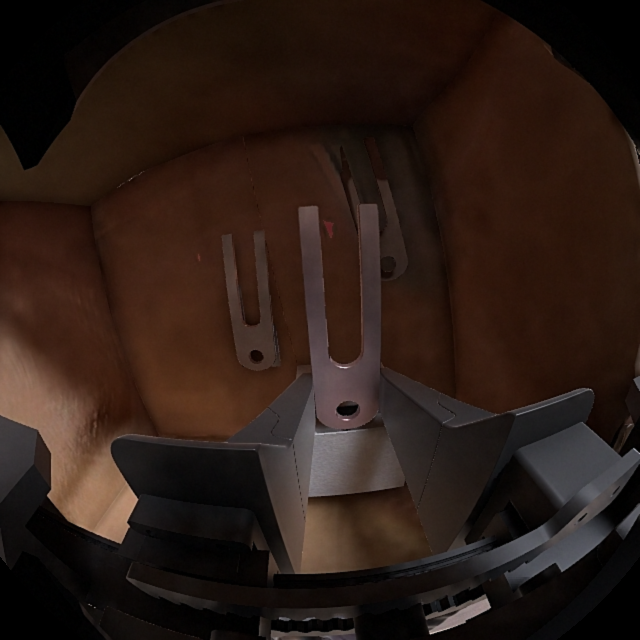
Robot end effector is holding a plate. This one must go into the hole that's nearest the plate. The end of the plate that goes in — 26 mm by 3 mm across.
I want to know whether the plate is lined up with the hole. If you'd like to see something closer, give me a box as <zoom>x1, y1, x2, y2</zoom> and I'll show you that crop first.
<zoom>180, 110, 560, 490</zoom>
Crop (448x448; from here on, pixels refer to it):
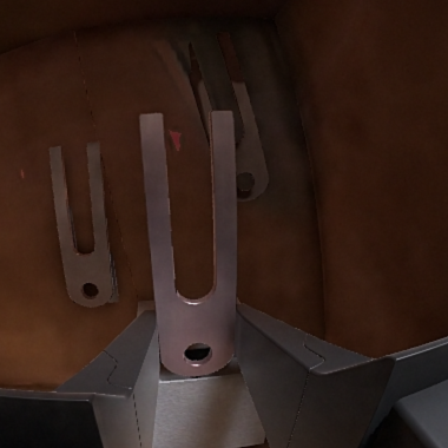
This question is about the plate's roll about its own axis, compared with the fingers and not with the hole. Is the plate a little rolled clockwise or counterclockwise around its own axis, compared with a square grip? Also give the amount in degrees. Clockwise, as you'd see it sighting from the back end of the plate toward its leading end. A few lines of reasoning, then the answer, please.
Across its leading end, its midline runs from (179, 375) to (216, 371)
Square in the fingers, that would run from (179, 375) to (216, 371)
So it's rolled about 0°
So: 0°
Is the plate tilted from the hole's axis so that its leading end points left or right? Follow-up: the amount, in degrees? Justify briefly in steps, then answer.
Leading end at (197, 374)
50 mm back along its center line: (193, 239)
If it were straight, that would be at (191, 238)
The difference has a component of 1.9 px right
At about 3.39 px/mm, that's 1.9 / 3.39 = 0.6 mm
Its back end leans asin(0.6 / 50) = 1° that way, so its leading end points left
So: Left, 1°
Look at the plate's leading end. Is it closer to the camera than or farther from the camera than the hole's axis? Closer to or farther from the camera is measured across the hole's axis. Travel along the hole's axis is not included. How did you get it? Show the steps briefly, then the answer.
Leading end at (197, 374), hole at (191, 355)
Gap along the axis ≈ 0.9 mm
Pushed straight in, it lands at (197, 375)
Its miss has a component of 21.1 px closer to the camera
Scale that way ≈ 1.58 px/mm
Offset = 21.1 / 1.58 = 13.4 mm
So: Closer
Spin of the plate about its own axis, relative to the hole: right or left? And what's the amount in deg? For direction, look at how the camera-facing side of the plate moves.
Right, 1°
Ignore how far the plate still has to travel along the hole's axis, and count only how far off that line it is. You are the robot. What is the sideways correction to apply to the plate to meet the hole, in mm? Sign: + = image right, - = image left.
-1.9 mm
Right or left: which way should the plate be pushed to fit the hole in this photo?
It should be pushed to the left.
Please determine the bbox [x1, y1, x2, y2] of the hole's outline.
[153, 345, 231, 363]
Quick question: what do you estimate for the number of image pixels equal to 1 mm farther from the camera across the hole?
1.4
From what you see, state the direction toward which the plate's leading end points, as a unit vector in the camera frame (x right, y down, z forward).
[0.07, 0.95, 0.29]
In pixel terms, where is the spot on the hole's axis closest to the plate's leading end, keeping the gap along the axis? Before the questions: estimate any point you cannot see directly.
(191, 353)
